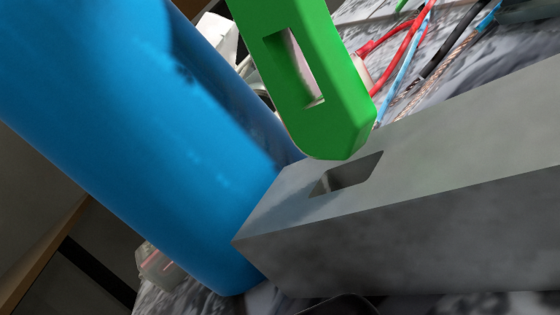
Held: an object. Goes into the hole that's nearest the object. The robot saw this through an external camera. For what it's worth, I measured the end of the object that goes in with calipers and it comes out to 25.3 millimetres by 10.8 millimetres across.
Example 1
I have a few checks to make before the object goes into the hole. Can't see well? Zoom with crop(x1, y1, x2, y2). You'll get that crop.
crop(180, 0, 480, 300)
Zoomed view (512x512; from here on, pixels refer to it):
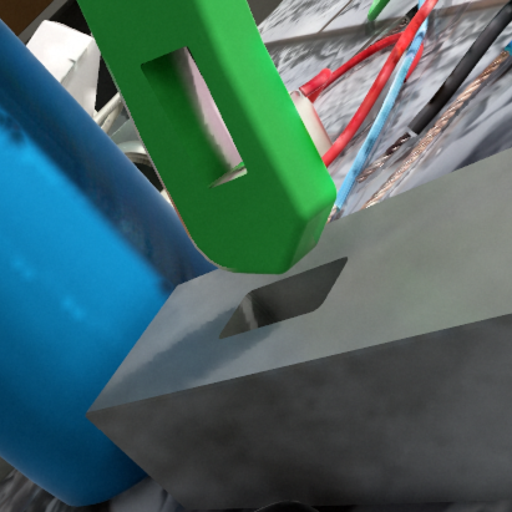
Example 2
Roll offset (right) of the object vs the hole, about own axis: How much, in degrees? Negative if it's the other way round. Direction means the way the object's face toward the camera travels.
+1.5
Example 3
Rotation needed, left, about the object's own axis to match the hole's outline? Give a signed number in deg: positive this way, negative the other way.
+1.5
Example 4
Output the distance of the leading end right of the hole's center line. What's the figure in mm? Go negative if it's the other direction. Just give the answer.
+4.0
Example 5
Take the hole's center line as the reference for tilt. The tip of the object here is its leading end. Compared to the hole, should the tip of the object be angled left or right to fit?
Right.
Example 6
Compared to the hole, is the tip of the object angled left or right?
Left.
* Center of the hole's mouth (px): [279, 299]
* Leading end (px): [280, 264]
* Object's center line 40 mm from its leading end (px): [174, 30]
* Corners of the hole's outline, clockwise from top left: [247, 291], [351, 254], [319, 309], [215, 340]
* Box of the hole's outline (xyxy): [215, 254, 351, 340]
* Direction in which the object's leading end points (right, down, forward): [0.42, 0.87, 0.24]
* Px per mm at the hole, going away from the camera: 2.2
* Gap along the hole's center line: 4.5 mm
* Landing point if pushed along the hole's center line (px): [298, 283]
